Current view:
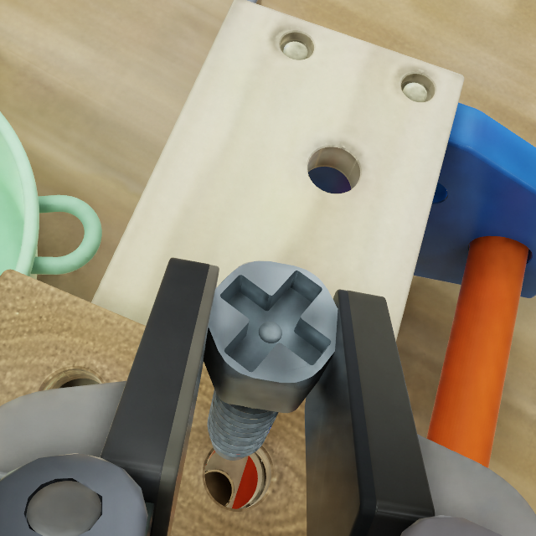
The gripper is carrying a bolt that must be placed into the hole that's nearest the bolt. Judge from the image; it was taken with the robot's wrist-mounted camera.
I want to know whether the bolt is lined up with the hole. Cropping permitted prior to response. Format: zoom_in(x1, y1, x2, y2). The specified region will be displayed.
zoom_in(120, 286, 370, 536)
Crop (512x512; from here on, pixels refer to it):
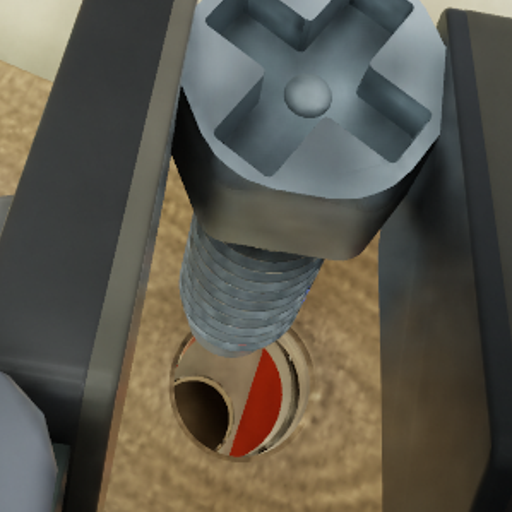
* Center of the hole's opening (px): (242, 383)
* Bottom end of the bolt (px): (230, 315)
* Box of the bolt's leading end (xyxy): [186, 272, 274, 359]
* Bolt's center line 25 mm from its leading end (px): (263, 222)
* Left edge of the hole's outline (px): (173, 383)
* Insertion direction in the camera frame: [-0.11, 0.37, 0.92]
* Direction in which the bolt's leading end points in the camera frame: [-0.15, 0.52, 0.84]
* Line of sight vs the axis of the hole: 6°
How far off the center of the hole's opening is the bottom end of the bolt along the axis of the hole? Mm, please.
Can't tell exactly from nearly end-on: probably 2 to 16 mm. A side view would help.
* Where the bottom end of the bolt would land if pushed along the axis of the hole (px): (228, 320)
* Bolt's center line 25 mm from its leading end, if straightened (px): (250, 276)
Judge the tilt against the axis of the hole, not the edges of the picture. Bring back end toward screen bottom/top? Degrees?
Toward screen bottom, 10°
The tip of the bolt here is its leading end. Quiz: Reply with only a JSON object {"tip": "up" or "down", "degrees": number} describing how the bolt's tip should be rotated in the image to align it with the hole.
{"tip": "up", "degrees": 10}
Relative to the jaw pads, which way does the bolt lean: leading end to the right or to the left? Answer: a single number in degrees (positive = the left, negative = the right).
0
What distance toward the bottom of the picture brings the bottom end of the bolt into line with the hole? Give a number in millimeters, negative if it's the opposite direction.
5.9
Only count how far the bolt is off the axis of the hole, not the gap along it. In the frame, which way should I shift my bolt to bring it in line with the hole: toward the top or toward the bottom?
bottom
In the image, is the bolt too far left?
Yes
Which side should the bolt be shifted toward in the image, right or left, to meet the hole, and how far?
Right, 1.5 mm
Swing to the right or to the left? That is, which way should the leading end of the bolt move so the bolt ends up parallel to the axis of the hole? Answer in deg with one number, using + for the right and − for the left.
2
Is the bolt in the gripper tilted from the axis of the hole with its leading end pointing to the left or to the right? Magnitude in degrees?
Left, 2°
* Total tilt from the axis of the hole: 10°
